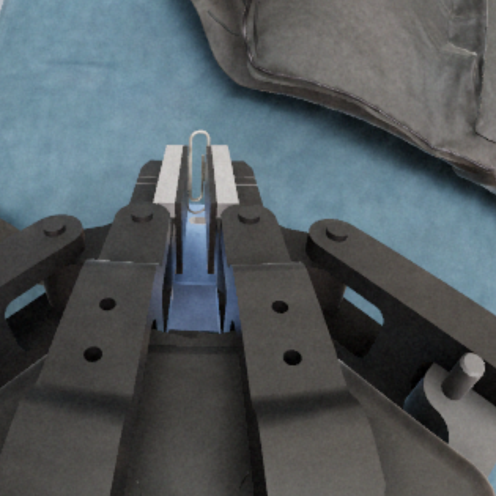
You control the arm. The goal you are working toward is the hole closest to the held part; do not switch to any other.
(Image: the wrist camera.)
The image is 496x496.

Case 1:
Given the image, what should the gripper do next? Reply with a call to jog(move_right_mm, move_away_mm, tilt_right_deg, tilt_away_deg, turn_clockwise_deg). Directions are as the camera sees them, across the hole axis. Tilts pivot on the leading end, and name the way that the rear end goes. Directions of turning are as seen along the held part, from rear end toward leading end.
jog(3.9, 11.9, 0, -1, 18)
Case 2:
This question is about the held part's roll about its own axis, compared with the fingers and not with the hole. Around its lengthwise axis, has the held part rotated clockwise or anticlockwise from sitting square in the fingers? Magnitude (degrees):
Hard to tell from this view: somewhere between 10° clockwise and 22° anticlockwise. A closer look or another angle would help.
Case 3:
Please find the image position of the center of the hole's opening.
(207, 220)
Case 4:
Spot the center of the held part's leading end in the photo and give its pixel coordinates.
(197, 213)
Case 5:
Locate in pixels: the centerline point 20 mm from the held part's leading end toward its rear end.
(198, 159)
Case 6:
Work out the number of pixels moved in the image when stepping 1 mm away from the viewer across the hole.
1.3
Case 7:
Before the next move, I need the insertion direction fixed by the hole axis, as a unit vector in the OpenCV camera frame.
[-0.01, 0.90, 0.44]
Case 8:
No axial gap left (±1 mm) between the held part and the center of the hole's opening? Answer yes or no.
no
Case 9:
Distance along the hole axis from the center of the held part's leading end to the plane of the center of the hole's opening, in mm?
10 mm
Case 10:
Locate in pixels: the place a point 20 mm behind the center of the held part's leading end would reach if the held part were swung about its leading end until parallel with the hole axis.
(198, 160)
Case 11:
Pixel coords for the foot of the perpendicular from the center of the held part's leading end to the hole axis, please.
(208, 198)
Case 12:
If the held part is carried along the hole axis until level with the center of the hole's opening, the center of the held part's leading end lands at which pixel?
(196, 237)
